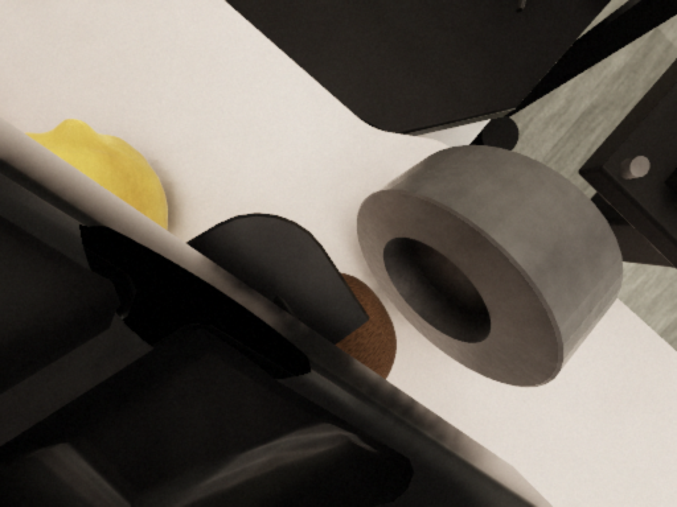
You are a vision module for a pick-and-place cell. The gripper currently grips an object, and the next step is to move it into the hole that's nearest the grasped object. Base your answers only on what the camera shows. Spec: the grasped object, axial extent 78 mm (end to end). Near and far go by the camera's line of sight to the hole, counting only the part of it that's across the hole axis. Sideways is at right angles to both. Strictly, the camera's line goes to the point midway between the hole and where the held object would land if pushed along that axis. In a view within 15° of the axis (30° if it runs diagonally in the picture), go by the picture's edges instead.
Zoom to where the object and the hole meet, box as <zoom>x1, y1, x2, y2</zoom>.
<zoom>310, 150, 520, 360</zoom>
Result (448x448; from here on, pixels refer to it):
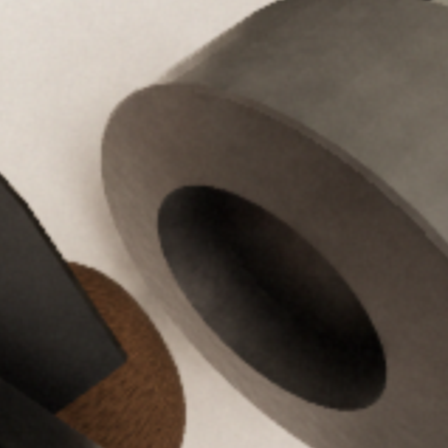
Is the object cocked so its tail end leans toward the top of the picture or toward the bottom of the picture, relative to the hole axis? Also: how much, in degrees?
6.8° up
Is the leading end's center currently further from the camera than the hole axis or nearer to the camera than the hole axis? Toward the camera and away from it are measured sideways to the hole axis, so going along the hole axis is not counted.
further
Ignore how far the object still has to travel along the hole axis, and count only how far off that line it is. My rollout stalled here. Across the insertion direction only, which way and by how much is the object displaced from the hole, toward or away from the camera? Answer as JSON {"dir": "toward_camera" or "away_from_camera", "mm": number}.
{"dir": "away_from_camera", "mm": 2.2}
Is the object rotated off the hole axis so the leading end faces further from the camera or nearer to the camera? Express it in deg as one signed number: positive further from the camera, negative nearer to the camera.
-5.8
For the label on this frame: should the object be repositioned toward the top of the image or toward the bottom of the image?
Bottom
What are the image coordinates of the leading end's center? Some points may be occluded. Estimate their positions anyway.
(150, 328)
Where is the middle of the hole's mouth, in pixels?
(252, 299)
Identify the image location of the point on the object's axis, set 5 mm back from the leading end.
(129, 342)
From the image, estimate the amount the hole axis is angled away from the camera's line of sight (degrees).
63.8
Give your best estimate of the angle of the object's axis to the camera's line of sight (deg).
79.4
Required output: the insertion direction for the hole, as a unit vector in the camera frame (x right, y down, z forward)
[0.78, -0.56, 0.28]
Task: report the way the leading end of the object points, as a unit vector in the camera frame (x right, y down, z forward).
[0.85, -0.51, 0.15]
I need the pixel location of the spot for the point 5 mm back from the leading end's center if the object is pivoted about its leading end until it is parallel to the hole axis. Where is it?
(131, 344)
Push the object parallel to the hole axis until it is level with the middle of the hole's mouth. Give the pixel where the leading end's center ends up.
(219, 271)
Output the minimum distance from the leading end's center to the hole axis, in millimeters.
8.5
